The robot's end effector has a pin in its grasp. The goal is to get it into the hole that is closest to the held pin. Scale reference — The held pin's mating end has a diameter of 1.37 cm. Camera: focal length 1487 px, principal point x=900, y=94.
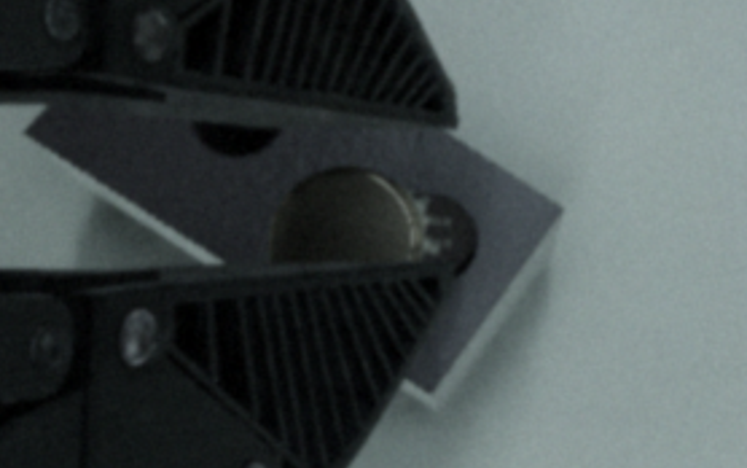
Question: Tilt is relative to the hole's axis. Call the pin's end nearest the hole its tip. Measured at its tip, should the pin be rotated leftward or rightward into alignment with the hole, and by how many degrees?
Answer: Leftward, 7°
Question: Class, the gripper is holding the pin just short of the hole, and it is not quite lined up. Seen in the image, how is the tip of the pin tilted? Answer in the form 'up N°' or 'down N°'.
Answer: up 11°
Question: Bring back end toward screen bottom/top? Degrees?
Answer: Toward screen top, 11°
